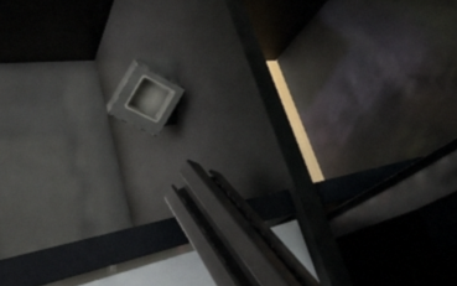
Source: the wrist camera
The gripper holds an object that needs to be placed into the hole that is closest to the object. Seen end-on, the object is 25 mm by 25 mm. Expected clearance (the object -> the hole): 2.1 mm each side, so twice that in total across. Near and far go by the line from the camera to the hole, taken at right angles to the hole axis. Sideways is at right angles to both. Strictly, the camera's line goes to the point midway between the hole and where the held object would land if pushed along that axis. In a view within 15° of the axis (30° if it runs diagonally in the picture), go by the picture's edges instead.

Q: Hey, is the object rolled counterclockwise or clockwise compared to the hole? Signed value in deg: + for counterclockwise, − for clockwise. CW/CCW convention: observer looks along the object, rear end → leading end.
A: -1
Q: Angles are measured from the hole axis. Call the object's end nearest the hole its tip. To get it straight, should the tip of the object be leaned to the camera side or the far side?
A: Lean it 7° to the far side.
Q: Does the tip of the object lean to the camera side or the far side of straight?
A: It leans to the camera side, by 7°.
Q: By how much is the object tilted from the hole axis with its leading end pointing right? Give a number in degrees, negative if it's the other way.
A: -5
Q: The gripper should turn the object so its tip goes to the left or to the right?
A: So the tip goes to the right.
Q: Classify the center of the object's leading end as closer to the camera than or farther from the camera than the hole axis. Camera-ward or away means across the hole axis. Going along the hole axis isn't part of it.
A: Farther
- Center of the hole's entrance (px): [150, 99]
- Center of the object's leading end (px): [193, 185]
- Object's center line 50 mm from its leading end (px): [229, 234]
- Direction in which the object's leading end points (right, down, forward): [-0.49, -0.27, 0.83]
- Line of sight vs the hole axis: 15°
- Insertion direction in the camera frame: [-0.38, -0.20, 0.90]
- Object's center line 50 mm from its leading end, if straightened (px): [216, 229]
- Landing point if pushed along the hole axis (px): [155, 112]
